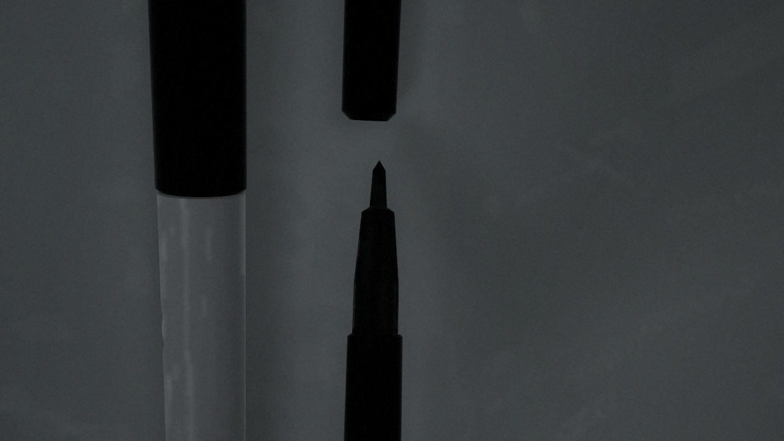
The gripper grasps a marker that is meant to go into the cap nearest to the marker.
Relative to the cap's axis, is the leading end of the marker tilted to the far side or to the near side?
far side

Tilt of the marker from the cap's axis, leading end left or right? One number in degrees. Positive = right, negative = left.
-1

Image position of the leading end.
[379, 160]

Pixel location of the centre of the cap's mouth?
[368, 120]

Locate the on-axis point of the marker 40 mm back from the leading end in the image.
[373, 385]

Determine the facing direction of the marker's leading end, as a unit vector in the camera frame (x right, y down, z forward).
[0.02, -0.98, 0.21]

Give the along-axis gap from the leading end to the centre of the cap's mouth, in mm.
7.2 mm

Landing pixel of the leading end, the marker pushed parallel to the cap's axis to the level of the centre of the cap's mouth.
[381, 121]
